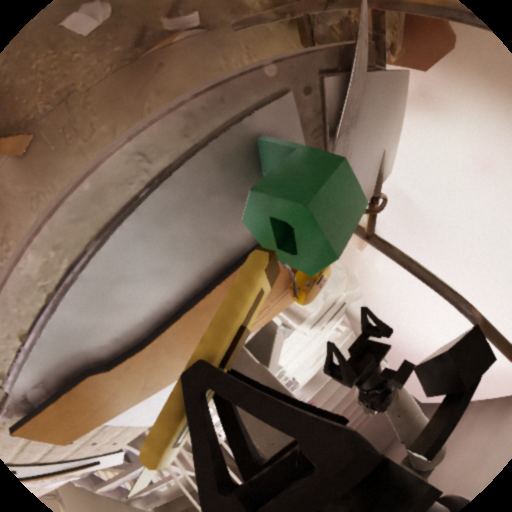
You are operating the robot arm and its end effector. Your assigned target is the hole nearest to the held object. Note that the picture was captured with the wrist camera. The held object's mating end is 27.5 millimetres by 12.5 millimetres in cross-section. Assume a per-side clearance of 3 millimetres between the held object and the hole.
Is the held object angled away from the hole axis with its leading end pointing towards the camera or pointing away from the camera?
Away
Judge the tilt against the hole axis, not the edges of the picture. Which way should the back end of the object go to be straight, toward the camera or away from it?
Away from the camera, by 4.8°.
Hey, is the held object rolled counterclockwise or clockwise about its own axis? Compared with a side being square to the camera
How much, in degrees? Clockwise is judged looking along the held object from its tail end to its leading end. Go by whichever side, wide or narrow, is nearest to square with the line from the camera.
25.5° counterclockwise
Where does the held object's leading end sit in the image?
(269, 259)
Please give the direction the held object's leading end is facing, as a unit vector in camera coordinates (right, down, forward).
[0.44, -0.77, 0.46]
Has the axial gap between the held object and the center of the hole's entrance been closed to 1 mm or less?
No
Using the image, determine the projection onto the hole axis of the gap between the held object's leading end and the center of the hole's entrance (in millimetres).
19.9
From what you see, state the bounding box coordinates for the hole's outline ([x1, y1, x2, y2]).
[269, 216, 297, 255]
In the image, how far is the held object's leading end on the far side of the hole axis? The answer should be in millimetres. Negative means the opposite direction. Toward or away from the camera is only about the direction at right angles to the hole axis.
-1.1
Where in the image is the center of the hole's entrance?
(284, 237)
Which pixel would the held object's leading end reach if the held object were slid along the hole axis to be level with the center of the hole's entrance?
(286, 238)
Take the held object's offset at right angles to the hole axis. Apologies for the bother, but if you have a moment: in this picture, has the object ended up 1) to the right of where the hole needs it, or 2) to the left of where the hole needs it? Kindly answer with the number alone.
1
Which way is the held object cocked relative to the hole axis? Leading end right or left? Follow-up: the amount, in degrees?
9.4° left
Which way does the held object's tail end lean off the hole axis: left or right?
Right
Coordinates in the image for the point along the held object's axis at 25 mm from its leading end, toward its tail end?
(251, 291)
